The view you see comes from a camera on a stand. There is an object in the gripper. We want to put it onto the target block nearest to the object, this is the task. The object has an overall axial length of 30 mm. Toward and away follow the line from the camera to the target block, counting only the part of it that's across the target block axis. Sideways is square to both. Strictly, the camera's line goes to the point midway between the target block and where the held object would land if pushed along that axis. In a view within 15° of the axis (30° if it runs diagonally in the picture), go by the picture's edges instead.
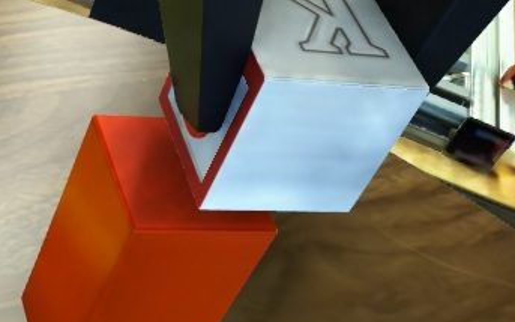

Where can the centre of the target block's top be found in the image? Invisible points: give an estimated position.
(185, 170)
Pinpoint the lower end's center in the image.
(250, 155)
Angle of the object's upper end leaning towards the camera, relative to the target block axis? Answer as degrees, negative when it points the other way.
0
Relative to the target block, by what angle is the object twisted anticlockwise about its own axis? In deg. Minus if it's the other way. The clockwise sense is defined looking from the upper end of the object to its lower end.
-1
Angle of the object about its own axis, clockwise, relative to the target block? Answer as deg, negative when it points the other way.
+1
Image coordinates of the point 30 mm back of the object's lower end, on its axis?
(319, 26)
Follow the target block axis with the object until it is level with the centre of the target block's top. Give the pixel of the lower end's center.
(239, 174)
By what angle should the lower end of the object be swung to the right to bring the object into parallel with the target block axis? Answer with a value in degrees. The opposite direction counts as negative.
-1
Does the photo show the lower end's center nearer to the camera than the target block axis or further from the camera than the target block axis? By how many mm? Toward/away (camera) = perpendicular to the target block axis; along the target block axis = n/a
further, 6.2 mm
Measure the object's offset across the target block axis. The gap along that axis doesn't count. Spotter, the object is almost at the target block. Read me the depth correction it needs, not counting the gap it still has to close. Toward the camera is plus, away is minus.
+6.2 mm
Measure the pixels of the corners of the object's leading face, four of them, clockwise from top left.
(156, 98), (295, 105), (348, 214), (198, 211)
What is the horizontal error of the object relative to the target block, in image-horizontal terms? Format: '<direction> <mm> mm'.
right 9.2 mm
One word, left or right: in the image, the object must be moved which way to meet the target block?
left
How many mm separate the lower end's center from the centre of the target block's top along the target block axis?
5.3 mm
